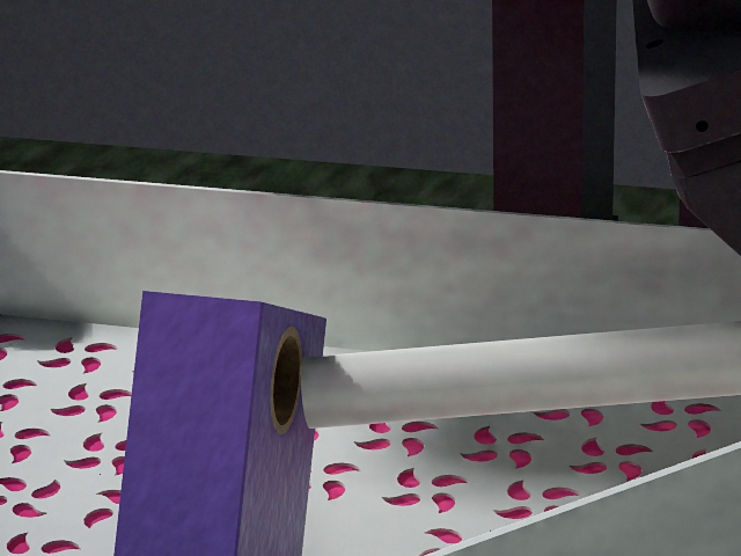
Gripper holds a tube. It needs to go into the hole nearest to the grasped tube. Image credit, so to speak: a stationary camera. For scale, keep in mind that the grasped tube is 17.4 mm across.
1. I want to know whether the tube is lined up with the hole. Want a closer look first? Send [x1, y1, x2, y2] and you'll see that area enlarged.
[210, 226, 540, 556]
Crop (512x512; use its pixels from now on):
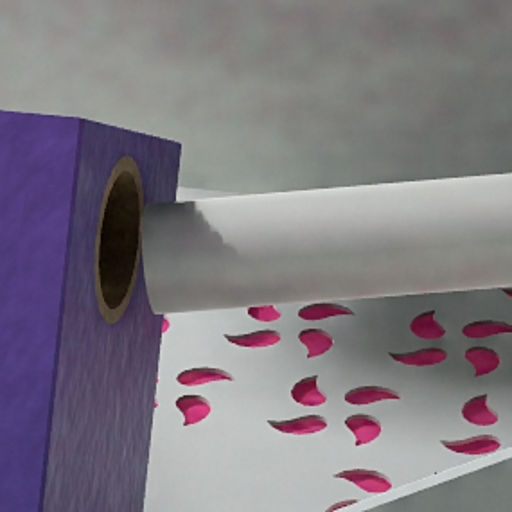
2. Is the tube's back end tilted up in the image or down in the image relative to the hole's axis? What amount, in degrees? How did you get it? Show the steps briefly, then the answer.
Leading end at x=151, y=259
30 mm back along its center line: x=341, y=243
If it were straight, that would be at x=337, y=278
The difference has a component of 34.7 px up in the image
At about 6.45 px/mm, that's 34.7 / 6.45 = 5.4 mm
Its back end leans asin(5.4 / 30) = 10° that way, so its leading end points down in the image
Answer: 10° up
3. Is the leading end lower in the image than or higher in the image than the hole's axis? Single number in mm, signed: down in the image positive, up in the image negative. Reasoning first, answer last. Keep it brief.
Leading end at x=151, y=259, hole at x=119, y=239
Gap along the axis ≈ 5.0 mm
Pushed straight in, it lands at x=121, y=255
Its miss has a component of 15.6 px down in the image
Scale that way ≈ 6.38 px/mm
Offset = 15.6 / 6.38 = 2.4 mm
Answer: 2.4
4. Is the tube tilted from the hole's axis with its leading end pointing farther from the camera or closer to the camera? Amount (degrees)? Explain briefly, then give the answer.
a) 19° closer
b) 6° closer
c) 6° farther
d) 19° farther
If it were straight, the tube would be seen about 75° from end-on
It's seen about 81° from end-on
Its back end leans 81 - 75 = 6° farther from the camera, so its leading end points closer to the camera
Answer: b
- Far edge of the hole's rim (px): x=138, y=242
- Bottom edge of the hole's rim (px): x=112, y=309
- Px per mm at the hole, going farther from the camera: 1.8
